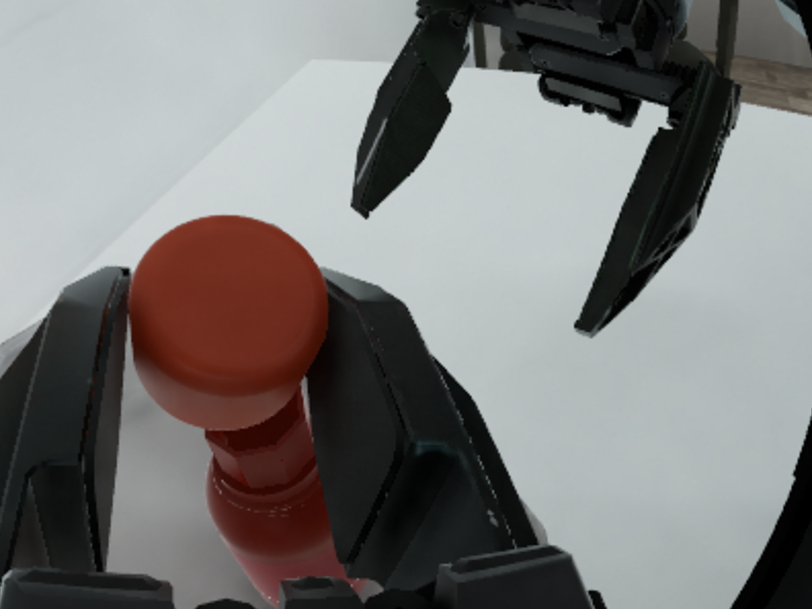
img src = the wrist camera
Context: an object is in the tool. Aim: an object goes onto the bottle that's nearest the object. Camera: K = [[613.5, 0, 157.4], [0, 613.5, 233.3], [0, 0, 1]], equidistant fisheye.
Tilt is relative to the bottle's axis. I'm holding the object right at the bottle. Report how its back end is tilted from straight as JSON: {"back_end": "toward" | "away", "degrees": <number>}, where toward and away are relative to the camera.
{"back_end": "toward", "degrees": 24}
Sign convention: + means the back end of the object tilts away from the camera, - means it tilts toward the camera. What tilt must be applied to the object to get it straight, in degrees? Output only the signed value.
+24
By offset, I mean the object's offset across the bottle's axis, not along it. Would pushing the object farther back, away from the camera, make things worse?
No
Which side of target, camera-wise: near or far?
Near.
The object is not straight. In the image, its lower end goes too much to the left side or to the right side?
left
